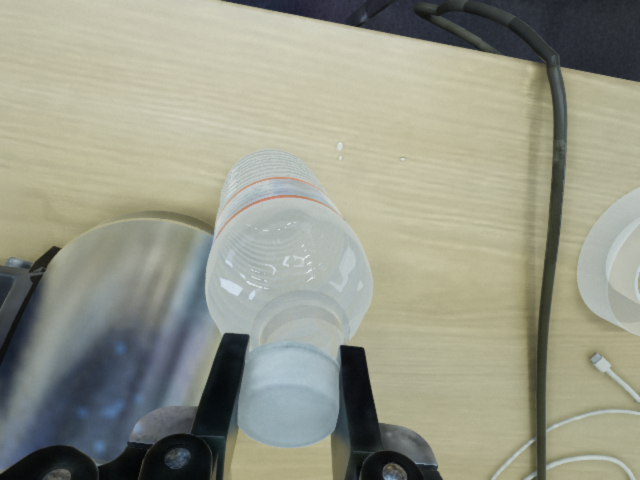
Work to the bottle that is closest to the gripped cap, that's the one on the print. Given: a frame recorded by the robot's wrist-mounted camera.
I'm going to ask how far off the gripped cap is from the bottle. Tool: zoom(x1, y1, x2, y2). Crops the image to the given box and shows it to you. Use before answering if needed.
zoom(180, 260, 380, 460)
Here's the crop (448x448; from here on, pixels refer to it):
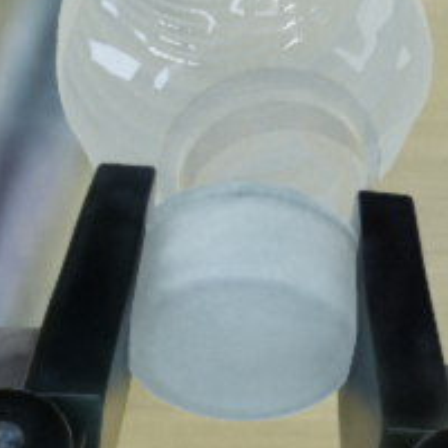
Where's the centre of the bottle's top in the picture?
(281, 218)
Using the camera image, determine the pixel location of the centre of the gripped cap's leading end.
(245, 266)
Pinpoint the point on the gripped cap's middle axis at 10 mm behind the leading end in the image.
(240, 338)
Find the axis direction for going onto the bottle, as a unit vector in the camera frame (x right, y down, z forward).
[-0.16, -0.34, 0.93]
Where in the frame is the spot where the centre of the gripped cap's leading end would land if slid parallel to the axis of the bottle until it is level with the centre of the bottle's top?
(240, 234)
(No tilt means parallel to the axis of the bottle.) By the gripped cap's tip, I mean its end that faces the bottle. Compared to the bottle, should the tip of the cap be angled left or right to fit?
Left.
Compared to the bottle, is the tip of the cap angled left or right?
Right.
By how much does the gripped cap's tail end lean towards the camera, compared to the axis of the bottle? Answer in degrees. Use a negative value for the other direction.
-11
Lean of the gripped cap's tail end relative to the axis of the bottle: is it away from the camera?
Yes
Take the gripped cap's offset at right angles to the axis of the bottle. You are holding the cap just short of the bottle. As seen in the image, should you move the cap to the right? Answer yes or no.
Yes
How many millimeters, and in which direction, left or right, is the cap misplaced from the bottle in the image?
5 mm, left
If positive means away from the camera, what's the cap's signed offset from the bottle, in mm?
+1 mm
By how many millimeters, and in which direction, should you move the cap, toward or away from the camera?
1 mm toward the camera
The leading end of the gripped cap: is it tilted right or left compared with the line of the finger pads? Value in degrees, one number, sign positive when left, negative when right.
0
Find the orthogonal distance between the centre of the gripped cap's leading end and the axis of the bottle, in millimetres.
5
